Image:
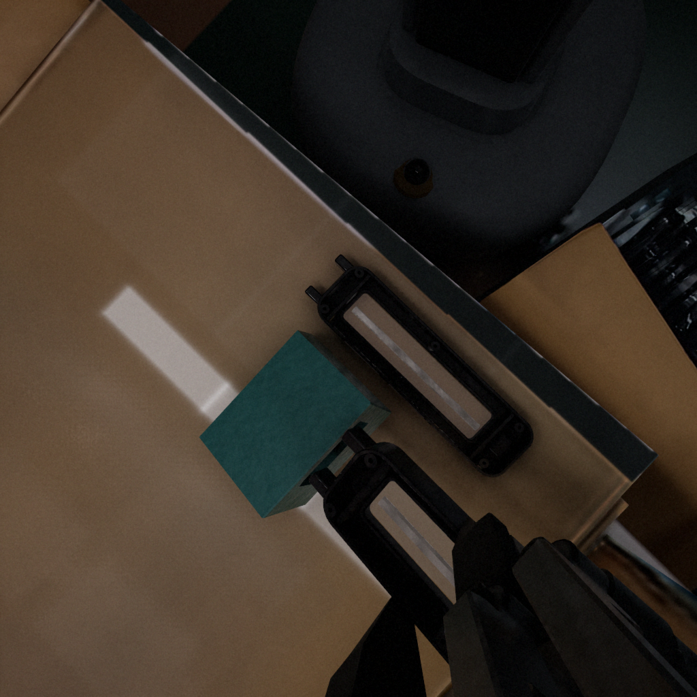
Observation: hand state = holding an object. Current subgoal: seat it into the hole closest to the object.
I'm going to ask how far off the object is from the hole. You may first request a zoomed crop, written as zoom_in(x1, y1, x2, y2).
zoom_in(220, 330, 510, 620)
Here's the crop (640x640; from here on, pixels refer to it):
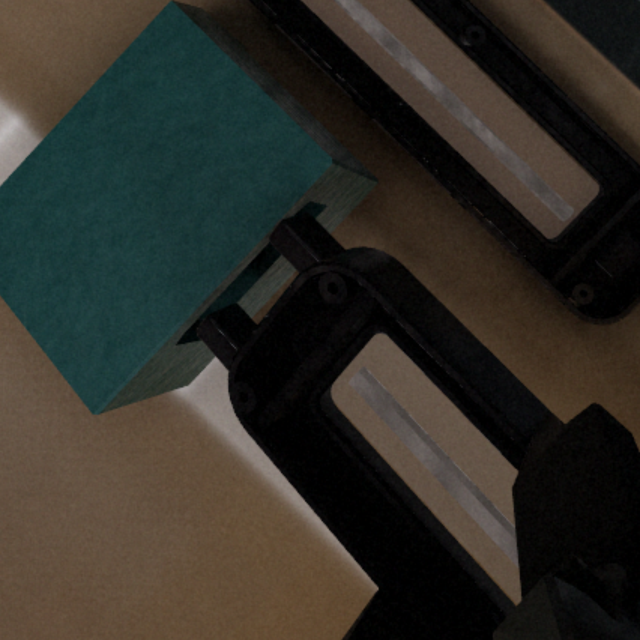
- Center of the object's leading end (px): (250, 270)
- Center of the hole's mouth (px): (252, 273)
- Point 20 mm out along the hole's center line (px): (336, 364)
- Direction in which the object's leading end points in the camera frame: [-0.68, -0.63, 0.38]
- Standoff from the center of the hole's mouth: 3 mm
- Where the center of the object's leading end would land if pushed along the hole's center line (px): (238, 258)
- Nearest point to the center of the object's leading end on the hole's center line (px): (263, 284)
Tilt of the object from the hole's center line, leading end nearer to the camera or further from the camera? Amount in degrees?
Further, 1 degree
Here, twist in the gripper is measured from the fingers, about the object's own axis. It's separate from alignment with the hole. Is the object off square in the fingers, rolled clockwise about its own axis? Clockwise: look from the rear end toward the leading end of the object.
No
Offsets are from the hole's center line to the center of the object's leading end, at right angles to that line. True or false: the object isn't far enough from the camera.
True
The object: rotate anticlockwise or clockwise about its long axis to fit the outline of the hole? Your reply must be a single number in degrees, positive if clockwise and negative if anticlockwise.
17
